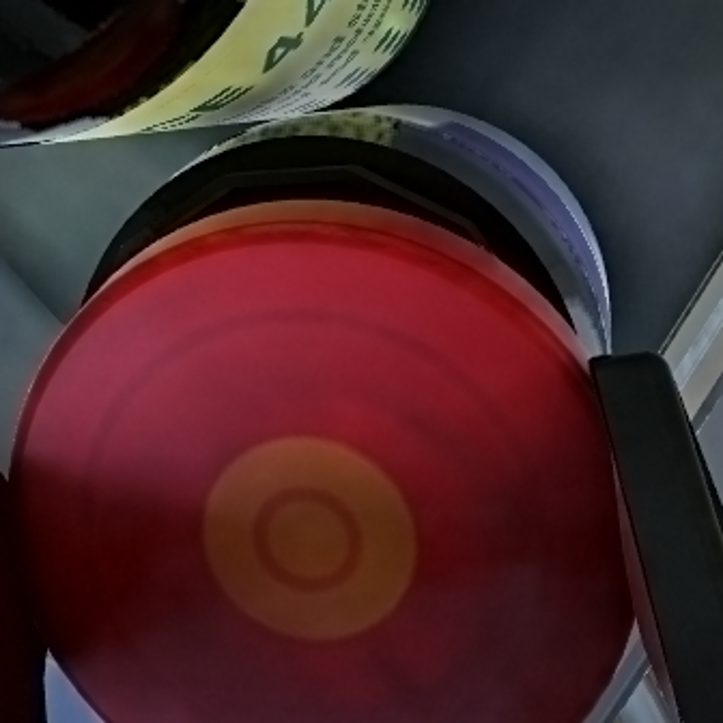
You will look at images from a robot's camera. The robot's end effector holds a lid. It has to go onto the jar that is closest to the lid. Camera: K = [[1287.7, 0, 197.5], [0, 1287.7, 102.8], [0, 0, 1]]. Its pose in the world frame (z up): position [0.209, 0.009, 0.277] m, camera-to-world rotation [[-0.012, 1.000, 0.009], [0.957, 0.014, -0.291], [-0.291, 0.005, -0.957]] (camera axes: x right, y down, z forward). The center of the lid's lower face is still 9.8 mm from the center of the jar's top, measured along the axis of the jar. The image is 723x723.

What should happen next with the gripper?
Tilt the lid's back end 5° to the left and 8° toward the top of the picture, pivoting on its leading end. Move the lid 4 mm to the left and 6 mm toward the top of the picture. Then push it straight on.
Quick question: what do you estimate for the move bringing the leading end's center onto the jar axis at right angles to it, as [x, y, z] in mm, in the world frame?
[-5.6, -4.5, 0.0]
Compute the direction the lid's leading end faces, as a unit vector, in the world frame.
[-0.13, -0.08, -0.99]
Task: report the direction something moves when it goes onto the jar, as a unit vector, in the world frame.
[0.00, 0.00, -1.00]
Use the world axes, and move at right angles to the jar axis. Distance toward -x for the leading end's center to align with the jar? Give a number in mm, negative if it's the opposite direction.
6
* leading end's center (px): x=320, y=491
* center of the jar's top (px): x=300, y=414
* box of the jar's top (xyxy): [71, 170, 554, 661]
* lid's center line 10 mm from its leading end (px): x=308, y=535
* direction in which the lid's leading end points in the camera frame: [0.21, -0.14, 0.97]
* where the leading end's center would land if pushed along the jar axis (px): x=337, y=466
